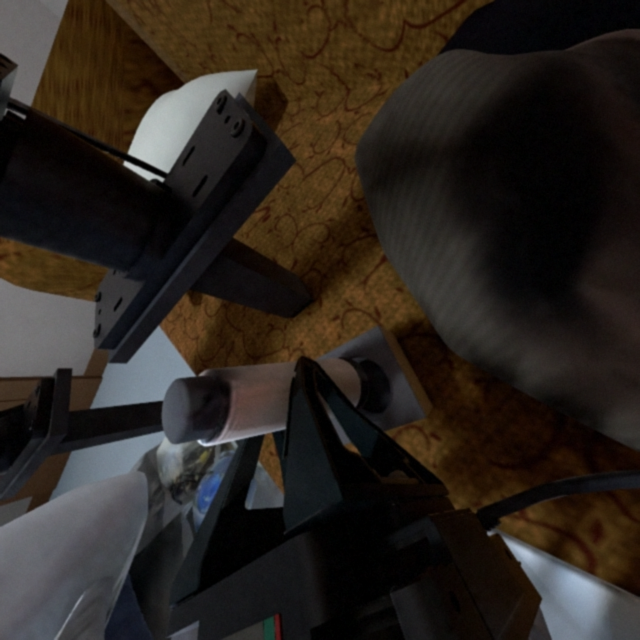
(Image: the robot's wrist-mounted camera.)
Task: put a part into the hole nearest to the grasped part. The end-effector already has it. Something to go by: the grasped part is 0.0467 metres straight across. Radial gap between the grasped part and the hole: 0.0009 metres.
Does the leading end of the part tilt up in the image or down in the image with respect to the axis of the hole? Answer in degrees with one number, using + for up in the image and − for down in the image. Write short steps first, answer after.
Leading end at [342, 385]
50 mm back along its center line: [304, 391]
If it were straight, that would be at [308, 390]
The difference has a component of 0.1 px up in the image
At about 1.63 px/mm, that's 0.1 / 1.63 = 0.1 mm
Its tail end leans asin(0.1 / 50) = 0° that way
Final answer: 0
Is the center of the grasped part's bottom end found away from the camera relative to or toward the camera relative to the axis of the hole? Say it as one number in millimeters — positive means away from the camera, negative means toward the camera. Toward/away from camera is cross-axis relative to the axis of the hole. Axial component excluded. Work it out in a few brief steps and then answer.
Leading end at [342, 385], hole at [359, 388]
Gap along the axis ≈ 2.1 mm
Pushed straight in, it lands at [343, 385]
Its miss has a component of 15.2 px away from the camera
Scale that way ≈ 1.12 px/mm
Offset = 15.2 / 1.12 = 13.6 mm
Final answer: 13.6
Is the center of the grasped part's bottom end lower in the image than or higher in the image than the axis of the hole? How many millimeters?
higher, 4.6 mm
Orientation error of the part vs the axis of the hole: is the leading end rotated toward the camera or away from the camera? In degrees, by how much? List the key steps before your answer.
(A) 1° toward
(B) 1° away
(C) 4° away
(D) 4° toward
If it were straight, the part would be seen about 26° from end-on
It's seen about 30° from end-on
Its tail end leans 30 - 26 = 4° away from the camera, so its leading end points toward the camera
Final answer: D
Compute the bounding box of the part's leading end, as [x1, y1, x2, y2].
[319, 357, 368, 415]
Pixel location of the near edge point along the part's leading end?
[368, 380]
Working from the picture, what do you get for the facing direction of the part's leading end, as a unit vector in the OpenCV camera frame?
[0.57, 0.16, 0.80]
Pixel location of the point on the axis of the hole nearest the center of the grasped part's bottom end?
[358, 388]
